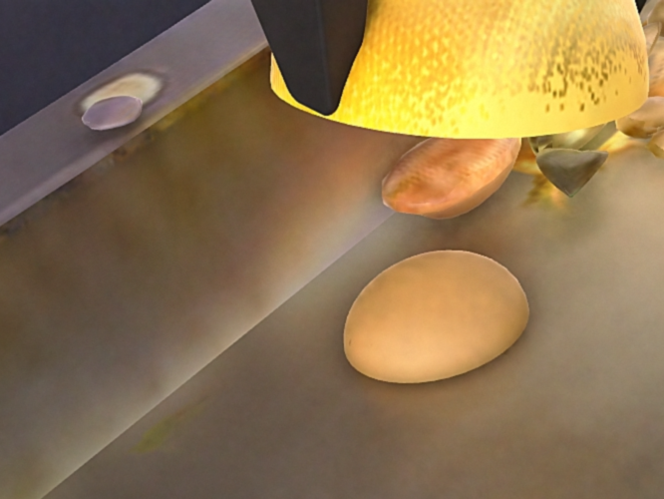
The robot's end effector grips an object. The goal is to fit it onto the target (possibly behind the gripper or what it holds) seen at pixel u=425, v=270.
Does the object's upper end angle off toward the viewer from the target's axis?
No

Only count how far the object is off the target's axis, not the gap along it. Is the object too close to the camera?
No.

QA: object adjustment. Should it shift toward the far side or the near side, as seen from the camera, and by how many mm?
Near side, 2 mm
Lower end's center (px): (448, 83)
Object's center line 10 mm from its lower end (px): (451, 17)
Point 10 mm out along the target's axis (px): (417, 221)
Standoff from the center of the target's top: 32 mm
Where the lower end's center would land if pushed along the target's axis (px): (473, 255)
